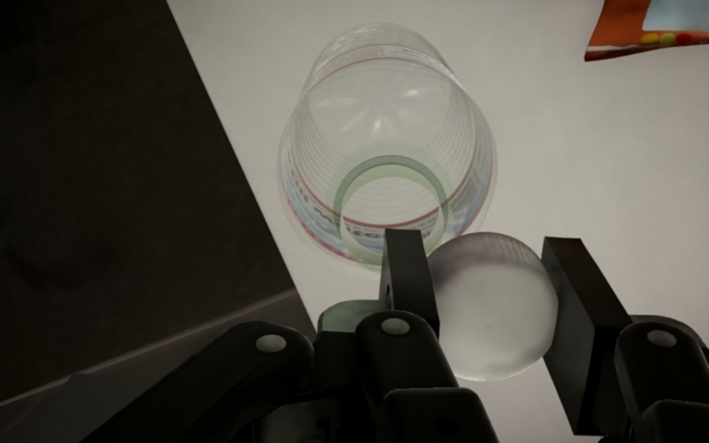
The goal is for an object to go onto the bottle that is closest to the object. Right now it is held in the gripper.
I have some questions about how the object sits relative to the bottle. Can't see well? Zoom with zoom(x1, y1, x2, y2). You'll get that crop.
zoom(260, 33, 670, 443)
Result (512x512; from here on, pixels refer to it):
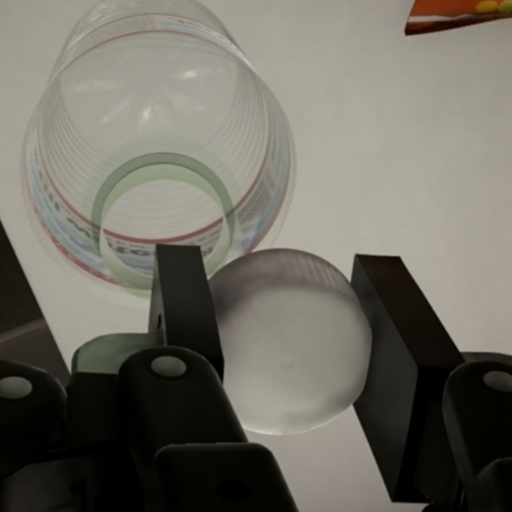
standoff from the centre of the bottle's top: 40.3 mm
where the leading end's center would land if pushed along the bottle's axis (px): (248, 243)
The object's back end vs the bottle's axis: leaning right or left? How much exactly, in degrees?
1° right
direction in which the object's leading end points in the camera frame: [-0.01, -0.39, 0.92]
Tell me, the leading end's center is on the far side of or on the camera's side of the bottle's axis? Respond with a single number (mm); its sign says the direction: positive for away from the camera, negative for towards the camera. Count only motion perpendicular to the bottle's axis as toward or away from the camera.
7.3
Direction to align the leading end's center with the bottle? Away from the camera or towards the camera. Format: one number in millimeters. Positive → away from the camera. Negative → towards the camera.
-7.3
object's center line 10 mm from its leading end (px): (284, 358)
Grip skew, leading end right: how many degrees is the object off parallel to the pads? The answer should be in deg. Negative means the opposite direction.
0
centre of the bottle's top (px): (162, 224)
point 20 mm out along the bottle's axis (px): (165, 259)
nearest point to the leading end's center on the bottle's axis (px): (169, 303)
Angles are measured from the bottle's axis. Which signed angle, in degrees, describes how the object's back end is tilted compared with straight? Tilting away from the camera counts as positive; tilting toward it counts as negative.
+5°
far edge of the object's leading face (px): (287, 399)
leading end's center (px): (274, 326)
